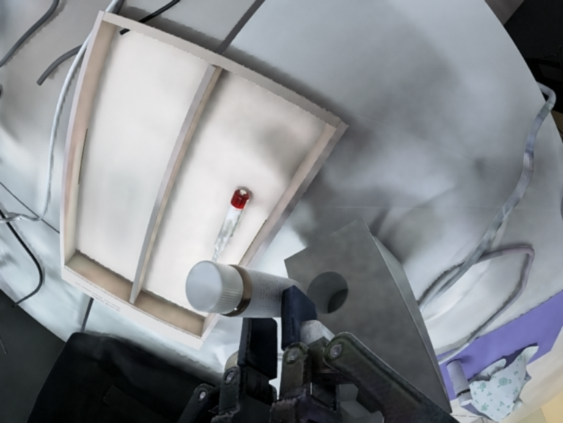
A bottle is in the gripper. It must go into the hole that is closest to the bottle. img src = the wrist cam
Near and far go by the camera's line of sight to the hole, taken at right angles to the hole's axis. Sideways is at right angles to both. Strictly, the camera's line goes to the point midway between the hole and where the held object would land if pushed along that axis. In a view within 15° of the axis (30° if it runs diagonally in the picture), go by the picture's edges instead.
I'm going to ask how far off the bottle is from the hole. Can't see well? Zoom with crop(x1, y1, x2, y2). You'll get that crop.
crop(130, 190, 360, 420)
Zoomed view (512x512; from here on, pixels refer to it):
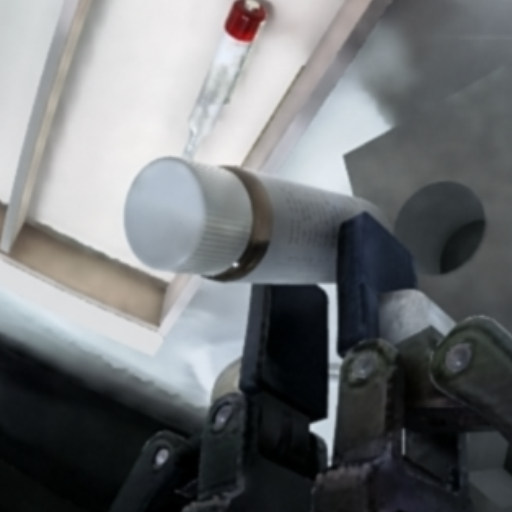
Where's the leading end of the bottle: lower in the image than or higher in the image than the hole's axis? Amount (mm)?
16.5 mm lower
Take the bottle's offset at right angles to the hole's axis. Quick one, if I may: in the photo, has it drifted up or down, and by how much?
Down, 16.5 mm
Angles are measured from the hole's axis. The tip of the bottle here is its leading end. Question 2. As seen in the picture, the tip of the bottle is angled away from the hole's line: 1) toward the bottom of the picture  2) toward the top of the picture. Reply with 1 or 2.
2
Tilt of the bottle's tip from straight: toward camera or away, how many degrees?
Away, 11°
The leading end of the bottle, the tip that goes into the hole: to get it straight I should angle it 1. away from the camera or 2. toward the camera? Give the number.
2
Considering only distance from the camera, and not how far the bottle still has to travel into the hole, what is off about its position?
It is too far from the camera
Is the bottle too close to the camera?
No.
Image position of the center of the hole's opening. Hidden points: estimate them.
(438, 227)
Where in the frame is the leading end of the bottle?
(355, 241)
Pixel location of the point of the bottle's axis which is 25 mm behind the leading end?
(309, 235)
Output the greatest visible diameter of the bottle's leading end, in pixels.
83
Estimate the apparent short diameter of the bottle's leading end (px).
74
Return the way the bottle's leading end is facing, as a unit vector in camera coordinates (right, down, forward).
[0.48, 0.31, 0.82]
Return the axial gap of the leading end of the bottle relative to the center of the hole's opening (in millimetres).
17.0
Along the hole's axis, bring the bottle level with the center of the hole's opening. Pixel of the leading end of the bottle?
(383, 257)
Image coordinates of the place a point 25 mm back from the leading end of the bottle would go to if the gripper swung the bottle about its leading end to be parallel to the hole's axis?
(305, 210)
